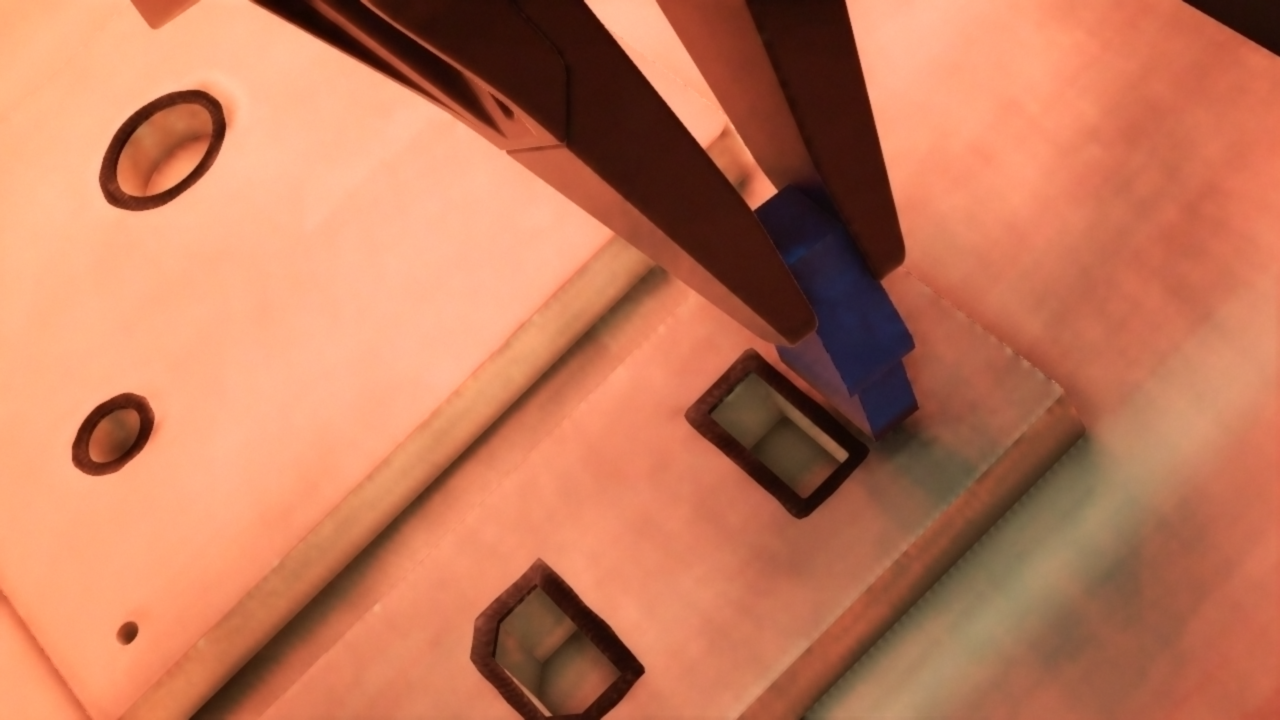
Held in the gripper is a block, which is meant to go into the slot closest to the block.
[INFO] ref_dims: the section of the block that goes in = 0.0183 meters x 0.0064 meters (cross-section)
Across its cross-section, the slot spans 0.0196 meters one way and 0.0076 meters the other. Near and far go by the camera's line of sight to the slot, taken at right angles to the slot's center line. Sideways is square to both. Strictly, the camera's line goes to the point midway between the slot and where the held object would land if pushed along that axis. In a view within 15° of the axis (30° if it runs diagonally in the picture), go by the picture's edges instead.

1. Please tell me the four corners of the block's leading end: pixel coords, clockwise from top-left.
[780, 361], [822, 328], [920, 408], [876, 442]
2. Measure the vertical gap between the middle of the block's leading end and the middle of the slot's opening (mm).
4.7
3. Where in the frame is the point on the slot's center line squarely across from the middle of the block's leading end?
[761, 413]
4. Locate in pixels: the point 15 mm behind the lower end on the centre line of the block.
[815, 298]
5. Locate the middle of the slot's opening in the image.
[776, 433]
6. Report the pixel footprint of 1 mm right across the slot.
8.6
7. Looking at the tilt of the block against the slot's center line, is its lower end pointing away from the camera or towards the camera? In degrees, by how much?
3° towards
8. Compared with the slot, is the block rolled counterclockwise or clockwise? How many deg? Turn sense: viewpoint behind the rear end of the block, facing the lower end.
1° clockwise
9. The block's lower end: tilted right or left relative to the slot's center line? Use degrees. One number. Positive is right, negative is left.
-9
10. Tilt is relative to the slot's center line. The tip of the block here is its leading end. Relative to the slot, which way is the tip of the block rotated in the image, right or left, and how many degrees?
Left, 9 degrees
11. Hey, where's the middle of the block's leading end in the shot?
[849, 384]
